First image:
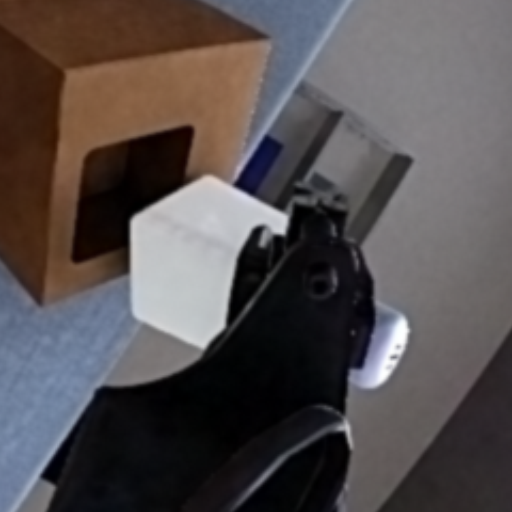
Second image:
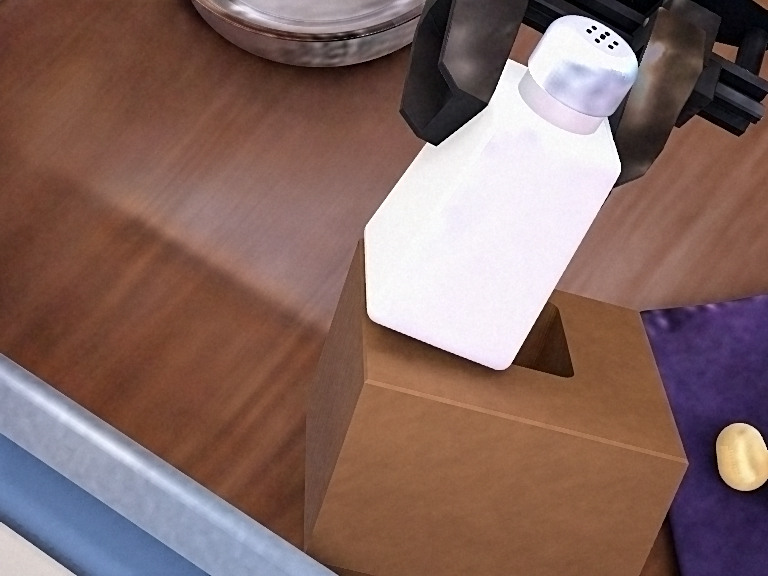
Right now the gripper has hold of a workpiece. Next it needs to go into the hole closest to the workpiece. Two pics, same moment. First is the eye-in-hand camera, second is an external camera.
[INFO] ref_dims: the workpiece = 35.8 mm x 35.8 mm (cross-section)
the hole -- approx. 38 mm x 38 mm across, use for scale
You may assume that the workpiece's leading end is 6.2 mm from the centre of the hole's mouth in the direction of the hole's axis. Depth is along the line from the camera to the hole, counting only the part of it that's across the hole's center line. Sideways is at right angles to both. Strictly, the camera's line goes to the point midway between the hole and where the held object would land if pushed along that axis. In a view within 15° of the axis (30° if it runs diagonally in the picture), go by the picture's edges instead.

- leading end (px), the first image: (168, 243)
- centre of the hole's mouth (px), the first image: (133, 194)
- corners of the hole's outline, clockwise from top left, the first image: (84, 150), (196, 122), (172, 229), (69, 266)
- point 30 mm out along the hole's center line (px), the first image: (204, 256)
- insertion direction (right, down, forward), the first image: [-0.61, -0.57, 0.54]
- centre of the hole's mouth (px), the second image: (490, 320)
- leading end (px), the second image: (431, 303)
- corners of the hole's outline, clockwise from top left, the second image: (410, 264), (557, 303), (576, 380), (417, 339)
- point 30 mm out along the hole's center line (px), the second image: (532, 209)
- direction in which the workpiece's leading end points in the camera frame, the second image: [-0.45, 0.73, 0.52]
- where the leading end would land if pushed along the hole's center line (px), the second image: (423, 326)
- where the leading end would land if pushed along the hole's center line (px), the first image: (155, 231)
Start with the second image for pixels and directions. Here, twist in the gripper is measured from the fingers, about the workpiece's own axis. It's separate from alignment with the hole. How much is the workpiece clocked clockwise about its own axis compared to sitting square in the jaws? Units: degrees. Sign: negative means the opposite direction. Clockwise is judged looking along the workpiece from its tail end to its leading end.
-7
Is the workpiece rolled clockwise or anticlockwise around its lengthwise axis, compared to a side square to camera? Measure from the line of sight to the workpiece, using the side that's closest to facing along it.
anticlockwise
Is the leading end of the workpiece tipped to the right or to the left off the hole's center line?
left
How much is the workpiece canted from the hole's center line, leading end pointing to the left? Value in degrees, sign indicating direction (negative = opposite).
11
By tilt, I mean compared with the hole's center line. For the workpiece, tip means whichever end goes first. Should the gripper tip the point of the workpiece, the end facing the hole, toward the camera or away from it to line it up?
Toward the camera
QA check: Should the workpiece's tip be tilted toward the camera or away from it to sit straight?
The tip should be tilted 6° toward the camera.
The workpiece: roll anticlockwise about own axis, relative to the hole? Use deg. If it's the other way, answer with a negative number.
4
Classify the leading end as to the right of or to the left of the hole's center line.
left
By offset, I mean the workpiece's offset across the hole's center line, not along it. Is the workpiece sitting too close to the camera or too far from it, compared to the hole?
Too close
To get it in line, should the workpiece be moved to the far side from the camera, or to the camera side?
To the far side from the camera, 15.2 mm.
